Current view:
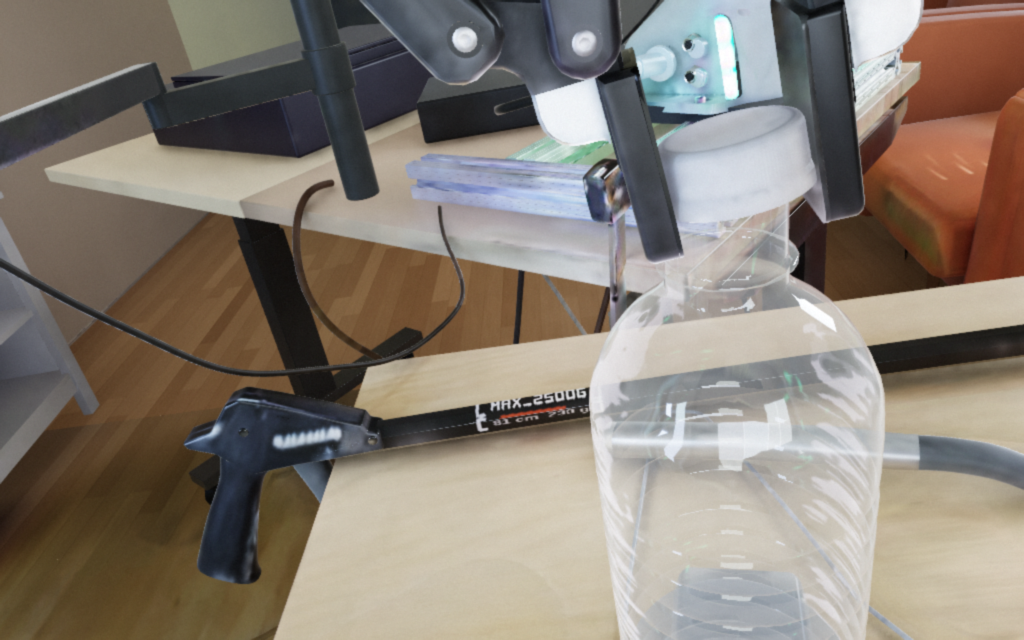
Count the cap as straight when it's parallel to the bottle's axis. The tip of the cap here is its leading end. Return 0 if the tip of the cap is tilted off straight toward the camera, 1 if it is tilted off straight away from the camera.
0
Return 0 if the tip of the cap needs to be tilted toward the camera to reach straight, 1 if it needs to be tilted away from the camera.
1
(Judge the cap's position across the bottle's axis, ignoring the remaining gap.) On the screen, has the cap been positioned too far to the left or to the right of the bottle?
It has been positioned too far to the right.
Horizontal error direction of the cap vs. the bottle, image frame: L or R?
R
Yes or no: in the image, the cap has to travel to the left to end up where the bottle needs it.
Yes
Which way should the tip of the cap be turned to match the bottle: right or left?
Left
